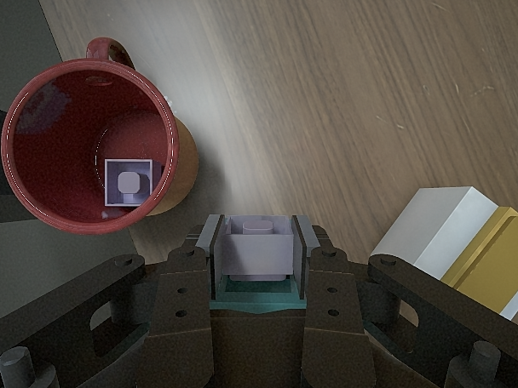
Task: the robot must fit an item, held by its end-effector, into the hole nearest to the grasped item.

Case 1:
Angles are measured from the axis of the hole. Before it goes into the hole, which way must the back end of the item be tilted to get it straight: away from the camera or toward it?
The back end must be tilted 5° toward the camera.

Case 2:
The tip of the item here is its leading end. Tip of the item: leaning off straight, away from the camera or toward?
Toward

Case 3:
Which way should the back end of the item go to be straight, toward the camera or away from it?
Toward the camera, by 5°.
